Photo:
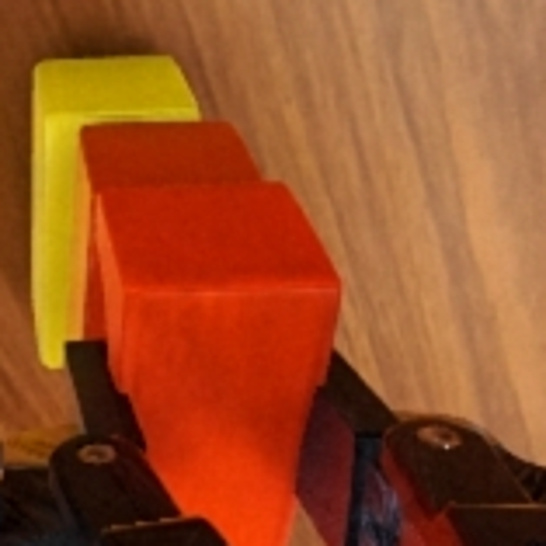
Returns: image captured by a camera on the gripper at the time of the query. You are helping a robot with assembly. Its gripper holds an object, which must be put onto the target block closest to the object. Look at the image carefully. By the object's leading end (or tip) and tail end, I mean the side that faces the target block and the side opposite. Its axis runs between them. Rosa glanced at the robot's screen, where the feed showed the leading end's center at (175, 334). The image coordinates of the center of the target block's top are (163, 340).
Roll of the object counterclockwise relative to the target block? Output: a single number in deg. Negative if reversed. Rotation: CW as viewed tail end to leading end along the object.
+1

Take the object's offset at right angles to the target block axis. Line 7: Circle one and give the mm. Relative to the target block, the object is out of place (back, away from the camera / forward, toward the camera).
Forward, toward the camera, 3 mm

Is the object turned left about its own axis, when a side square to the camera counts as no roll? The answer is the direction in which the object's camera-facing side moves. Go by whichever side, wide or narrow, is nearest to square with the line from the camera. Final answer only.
no

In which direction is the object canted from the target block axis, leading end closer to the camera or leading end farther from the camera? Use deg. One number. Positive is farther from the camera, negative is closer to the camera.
-1

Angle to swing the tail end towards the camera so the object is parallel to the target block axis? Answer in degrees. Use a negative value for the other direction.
+1

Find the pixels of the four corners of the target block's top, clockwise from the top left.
(89, 191), (272, 186), (224, 463), (74, 465)

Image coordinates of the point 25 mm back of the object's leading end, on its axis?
(204, 433)

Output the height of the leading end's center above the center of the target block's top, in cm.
0.4 cm

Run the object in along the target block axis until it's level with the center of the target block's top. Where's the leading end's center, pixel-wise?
(171, 322)

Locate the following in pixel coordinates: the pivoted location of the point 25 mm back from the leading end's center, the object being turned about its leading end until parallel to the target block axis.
(204, 430)
